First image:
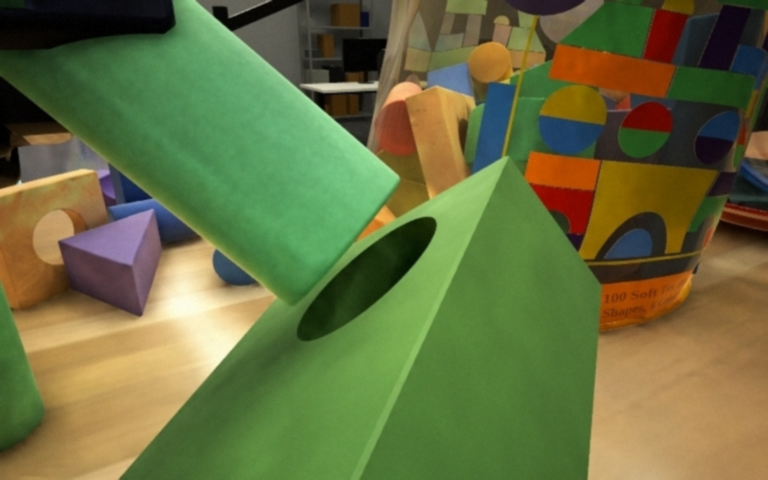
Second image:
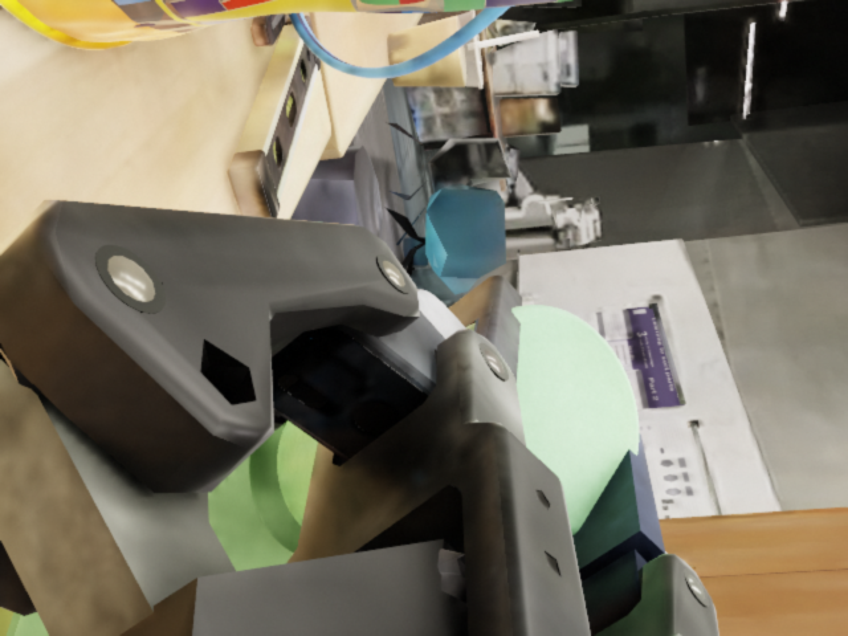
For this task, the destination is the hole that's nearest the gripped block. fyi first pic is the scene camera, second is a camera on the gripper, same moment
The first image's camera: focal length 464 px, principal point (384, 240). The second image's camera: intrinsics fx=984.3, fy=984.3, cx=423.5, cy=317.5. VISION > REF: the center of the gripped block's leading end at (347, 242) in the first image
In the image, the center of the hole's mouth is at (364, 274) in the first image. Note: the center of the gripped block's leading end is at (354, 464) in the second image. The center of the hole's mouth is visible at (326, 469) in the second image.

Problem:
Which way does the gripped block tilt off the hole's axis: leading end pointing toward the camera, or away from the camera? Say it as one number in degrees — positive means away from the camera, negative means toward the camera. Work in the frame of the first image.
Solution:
-7
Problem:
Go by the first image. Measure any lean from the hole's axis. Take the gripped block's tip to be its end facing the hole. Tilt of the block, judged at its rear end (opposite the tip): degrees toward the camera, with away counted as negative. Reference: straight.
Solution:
-7°
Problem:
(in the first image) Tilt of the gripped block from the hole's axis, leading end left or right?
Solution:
Right
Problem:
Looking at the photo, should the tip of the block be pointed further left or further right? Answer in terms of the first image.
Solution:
It should be pointed further left.
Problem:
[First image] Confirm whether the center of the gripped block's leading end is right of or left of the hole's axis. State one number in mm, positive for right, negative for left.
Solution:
1.7
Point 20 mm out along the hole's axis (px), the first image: (306, 207)
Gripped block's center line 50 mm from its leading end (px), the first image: (165, 88)
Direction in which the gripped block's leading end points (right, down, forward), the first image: [0.75, 0.65, 0.11]
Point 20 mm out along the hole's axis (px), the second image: (382, 464)
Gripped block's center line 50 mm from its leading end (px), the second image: (477, 436)
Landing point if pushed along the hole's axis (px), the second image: (332, 466)
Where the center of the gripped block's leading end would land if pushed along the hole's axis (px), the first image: (370, 269)
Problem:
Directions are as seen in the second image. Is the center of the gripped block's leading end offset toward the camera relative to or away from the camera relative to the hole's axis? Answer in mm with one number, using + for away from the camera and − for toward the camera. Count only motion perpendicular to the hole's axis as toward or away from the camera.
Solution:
1.6
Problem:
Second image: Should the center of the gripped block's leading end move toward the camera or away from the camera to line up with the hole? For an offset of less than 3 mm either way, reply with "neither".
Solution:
neither
